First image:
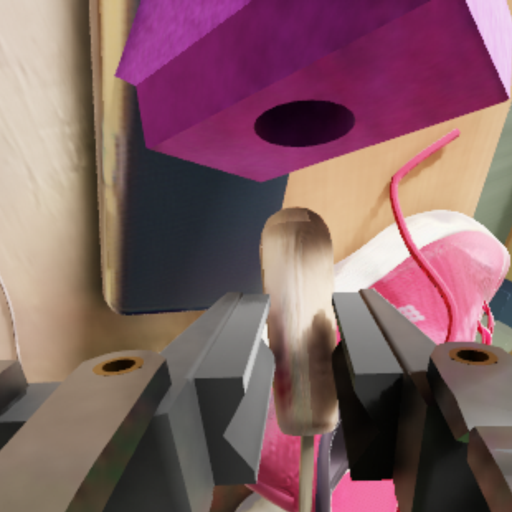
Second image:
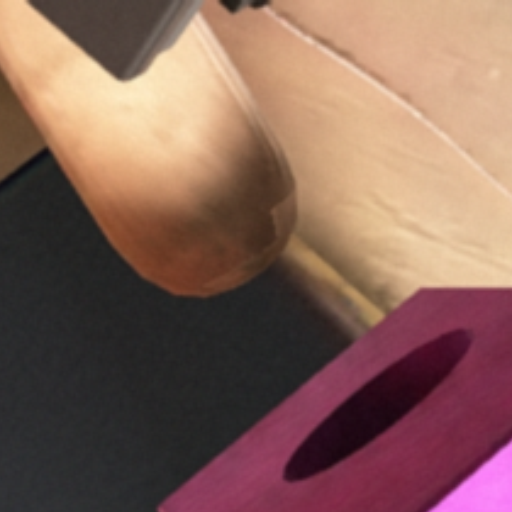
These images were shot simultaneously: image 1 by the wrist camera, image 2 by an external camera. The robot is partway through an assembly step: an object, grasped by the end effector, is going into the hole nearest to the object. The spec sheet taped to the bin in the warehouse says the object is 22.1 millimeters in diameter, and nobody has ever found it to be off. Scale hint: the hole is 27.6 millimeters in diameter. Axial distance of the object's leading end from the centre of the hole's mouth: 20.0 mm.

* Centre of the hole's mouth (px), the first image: (304, 126)
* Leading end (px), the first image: (294, 211)
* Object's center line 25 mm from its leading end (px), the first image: (299, 296)
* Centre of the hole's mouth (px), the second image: (377, 403)
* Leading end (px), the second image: (248, 275)
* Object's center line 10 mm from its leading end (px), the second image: (201, 200)
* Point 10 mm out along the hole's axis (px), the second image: (323, 336)
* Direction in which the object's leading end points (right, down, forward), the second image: [0.49, 0.81, 0.33]
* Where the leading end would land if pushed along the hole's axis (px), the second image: (353, 407)
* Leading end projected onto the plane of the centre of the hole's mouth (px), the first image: (288, 136)
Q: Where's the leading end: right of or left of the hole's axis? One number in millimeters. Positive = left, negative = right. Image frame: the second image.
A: 2.5
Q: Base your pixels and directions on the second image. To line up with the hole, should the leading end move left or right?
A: Right
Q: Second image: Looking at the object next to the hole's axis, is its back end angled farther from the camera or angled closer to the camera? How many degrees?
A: 2.9° closer
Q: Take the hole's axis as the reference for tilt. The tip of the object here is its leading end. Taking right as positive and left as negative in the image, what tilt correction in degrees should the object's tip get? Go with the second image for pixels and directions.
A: 6.4°
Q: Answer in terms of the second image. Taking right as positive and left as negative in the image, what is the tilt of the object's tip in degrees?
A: -6.4°
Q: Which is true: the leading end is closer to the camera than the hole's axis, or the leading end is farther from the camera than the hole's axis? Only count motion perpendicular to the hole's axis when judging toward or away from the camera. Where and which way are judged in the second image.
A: Farther
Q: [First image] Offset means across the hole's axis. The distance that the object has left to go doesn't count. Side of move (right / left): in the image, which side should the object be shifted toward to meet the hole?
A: Right
